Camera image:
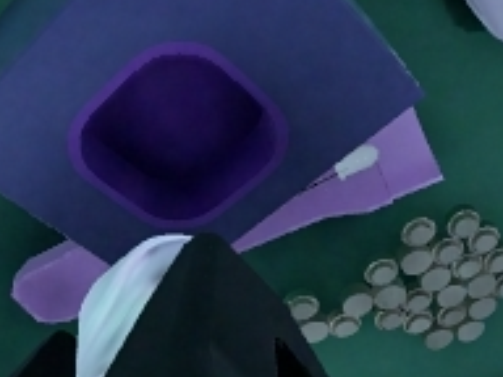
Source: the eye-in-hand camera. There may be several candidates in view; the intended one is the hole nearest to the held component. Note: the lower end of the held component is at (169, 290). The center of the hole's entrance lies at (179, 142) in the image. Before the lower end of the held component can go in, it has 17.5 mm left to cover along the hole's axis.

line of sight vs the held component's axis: 44°
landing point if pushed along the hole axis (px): (162, 204)
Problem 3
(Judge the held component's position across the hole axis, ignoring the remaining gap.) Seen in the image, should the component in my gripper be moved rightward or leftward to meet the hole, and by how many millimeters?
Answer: Rightward, 3.3 mm
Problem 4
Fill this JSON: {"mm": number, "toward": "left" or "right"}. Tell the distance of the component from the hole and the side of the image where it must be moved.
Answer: {"mm": 3.3, "toward": "right"}
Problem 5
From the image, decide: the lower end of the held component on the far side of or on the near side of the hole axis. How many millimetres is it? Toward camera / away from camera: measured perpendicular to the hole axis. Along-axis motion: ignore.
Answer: far side, 9.9 mm
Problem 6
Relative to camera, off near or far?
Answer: Far
